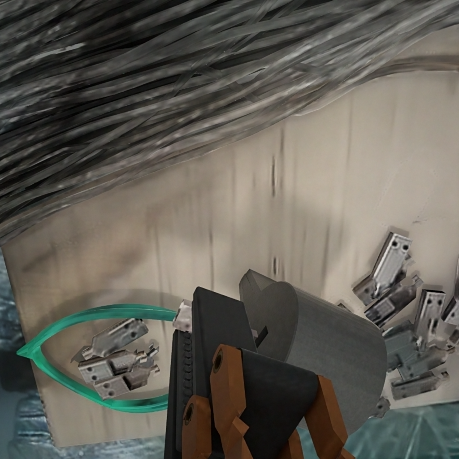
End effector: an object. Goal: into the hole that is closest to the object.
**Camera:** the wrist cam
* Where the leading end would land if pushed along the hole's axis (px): (259, 339)
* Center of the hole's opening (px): (258, 340)
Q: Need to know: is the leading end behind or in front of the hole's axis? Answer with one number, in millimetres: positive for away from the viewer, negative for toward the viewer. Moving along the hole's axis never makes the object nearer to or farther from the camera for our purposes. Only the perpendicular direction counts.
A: -0.2
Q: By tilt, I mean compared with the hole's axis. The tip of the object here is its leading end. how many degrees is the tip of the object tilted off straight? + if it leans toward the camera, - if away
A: +4°
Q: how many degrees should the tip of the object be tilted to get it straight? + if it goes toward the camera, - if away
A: -4°
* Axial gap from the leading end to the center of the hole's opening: 2.3 mm
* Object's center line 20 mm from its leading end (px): (212, 323)
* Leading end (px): (255, 337)
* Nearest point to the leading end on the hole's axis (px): (254, 338)
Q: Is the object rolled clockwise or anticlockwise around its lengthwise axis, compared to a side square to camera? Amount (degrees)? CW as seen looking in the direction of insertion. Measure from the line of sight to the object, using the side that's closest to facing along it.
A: 33° clockwise
